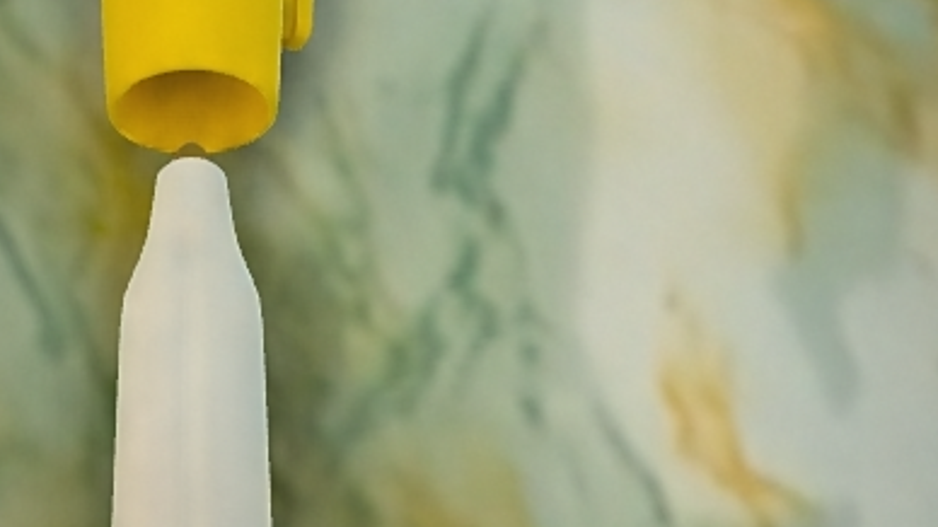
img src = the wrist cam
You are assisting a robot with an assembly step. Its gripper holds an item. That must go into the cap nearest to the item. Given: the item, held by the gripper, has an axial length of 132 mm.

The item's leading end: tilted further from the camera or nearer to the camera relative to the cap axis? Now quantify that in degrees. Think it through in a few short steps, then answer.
If it were straight, the item would be seen about 59° from end-on
It's seen about 52° from end-on
Its back end leans 59 - 52 = 7° nearer to the camera, so its leading end points further from the camera
Answer: 7° further

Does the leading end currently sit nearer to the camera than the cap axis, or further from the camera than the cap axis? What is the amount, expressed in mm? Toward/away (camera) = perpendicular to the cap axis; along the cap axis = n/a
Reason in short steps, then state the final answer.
Leading end at [191, 145], cap at [192, 112]
Gap along the axis ≈ 3.3 mm
Pushed straight in, it lands at [191, 98]
Its miss has a component of 13.8 px nearer to the camera
Scale that way ≈ 8.72 px/mm
Offset = 13.8 / 8.72 = 1.6 mm
Answer: 1.6 mm nearer

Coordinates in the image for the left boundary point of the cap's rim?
[116, 112]

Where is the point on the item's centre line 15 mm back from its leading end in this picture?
[191, 352]

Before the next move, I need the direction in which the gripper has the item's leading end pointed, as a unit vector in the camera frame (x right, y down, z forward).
[0.00, -0.83, 0.55]

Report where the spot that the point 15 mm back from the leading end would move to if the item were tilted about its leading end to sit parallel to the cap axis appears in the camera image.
[191, 368]

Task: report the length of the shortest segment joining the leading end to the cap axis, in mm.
1.6
